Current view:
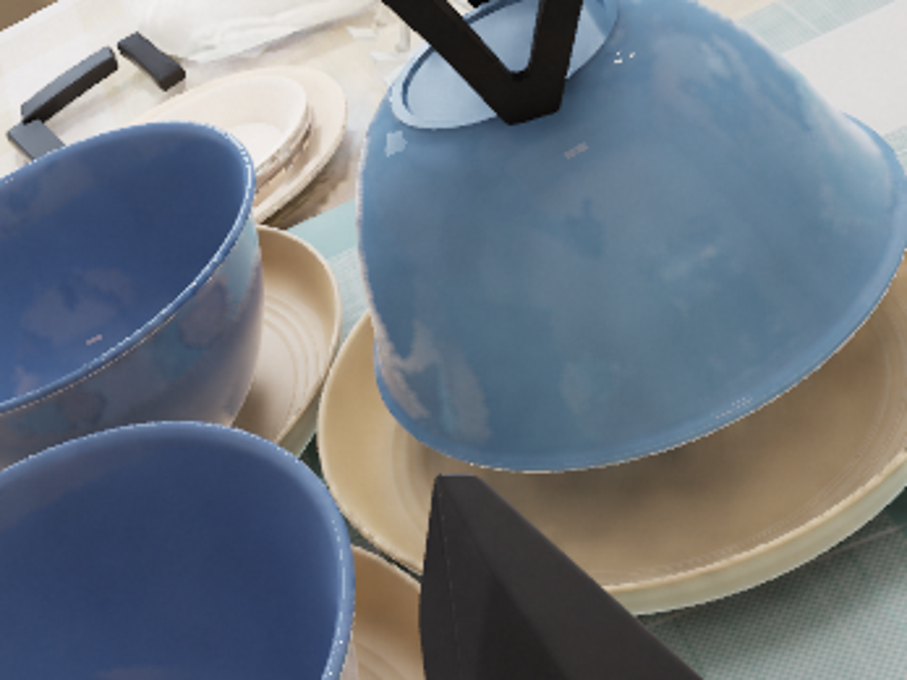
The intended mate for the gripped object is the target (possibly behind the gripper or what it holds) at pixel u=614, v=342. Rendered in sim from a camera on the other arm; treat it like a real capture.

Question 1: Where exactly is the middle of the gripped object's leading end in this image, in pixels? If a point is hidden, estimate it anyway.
(621,270)
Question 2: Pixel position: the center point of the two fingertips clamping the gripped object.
(515,58)
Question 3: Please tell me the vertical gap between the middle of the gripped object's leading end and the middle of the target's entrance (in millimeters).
11.7 mm
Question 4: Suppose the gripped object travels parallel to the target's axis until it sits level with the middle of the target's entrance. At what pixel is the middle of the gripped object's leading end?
(633,298)
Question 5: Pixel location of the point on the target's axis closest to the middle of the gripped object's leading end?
(602,313)
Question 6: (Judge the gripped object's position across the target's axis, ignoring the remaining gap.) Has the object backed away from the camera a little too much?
Yes
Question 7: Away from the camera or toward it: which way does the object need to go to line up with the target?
toward
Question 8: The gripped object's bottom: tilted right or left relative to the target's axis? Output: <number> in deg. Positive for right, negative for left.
5
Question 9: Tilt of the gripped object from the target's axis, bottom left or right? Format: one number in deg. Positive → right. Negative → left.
5
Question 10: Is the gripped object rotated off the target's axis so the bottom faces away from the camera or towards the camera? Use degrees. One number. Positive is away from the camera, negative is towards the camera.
-1
